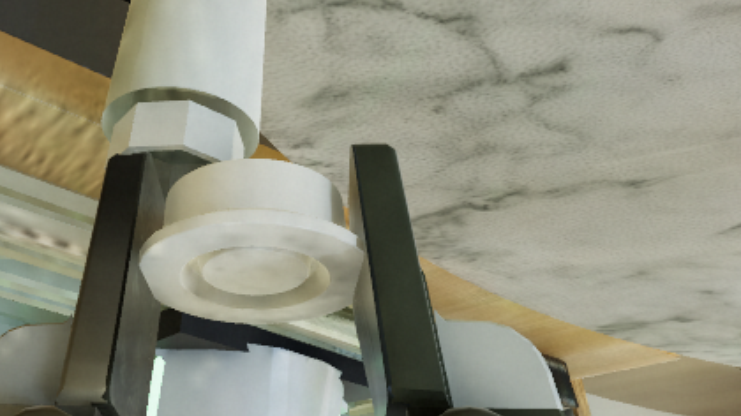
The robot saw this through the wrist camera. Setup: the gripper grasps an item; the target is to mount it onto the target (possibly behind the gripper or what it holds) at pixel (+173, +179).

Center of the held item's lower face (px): [253, 206]
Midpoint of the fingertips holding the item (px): [253, 178]
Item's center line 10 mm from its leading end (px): [254, 266]
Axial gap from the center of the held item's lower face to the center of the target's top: 4 mm
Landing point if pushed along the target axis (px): [254, 185]
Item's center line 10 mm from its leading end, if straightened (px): [250, 267]

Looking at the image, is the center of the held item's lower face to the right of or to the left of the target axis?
Right

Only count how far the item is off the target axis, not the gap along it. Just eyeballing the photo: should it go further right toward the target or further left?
It should go further left.

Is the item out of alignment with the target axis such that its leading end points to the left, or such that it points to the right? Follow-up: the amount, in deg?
Left, 3°

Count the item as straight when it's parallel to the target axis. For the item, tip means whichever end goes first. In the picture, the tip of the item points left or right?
left

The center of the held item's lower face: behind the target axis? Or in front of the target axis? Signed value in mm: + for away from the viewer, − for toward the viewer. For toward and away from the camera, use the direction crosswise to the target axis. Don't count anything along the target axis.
-1

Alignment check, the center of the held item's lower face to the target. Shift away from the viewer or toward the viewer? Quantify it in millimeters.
Away, 1 mm

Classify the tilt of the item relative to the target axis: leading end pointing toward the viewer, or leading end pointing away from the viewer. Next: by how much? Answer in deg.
Away, 3°

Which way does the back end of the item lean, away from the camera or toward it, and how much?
Toward the camera, 3 degrees.
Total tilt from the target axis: 5°
